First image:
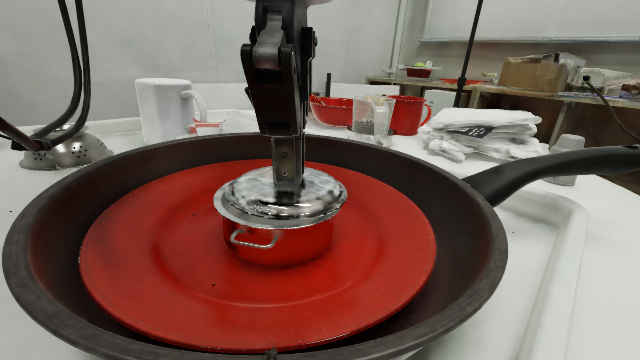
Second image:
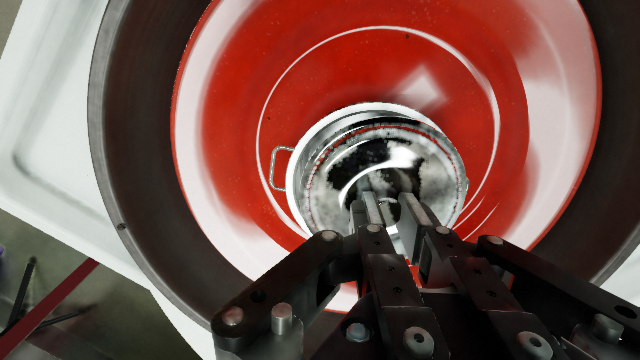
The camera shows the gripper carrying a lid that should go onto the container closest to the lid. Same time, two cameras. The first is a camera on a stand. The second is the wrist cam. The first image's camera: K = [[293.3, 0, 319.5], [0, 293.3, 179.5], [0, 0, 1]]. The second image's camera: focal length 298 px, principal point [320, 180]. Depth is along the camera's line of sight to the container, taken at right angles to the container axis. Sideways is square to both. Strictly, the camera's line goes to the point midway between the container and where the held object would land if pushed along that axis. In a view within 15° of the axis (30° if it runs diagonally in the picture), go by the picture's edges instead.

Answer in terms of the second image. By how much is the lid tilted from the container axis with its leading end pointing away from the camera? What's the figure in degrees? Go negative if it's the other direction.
0
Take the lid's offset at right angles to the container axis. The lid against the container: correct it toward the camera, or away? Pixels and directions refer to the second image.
toward the camera
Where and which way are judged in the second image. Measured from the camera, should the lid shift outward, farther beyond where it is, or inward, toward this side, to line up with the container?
Inward
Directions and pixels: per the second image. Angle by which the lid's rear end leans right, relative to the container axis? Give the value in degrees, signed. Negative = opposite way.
0
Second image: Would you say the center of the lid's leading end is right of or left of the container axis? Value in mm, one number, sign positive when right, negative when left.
4.4
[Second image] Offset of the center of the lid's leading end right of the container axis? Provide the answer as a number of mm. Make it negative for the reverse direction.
4.4
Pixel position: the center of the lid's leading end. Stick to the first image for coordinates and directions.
[287, 190]
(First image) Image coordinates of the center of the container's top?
[280, 194]
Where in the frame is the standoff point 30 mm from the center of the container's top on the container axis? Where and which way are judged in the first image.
[280, 159]
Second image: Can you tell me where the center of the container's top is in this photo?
[370, 188]
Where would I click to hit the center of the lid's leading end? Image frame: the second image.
[381, 197]
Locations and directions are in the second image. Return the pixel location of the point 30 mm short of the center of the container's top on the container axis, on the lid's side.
[378, 215]
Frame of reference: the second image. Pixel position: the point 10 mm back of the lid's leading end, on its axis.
[384, 206]
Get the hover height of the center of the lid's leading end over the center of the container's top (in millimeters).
1.4
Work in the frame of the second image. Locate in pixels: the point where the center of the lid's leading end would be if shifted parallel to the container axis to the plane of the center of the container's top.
[380, 196]
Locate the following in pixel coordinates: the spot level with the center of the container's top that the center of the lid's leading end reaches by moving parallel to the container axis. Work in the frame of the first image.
[287, 191]
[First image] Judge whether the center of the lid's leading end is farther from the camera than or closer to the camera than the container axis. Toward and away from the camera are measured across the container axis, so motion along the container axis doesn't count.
farther
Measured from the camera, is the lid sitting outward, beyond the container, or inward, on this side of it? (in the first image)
Outward
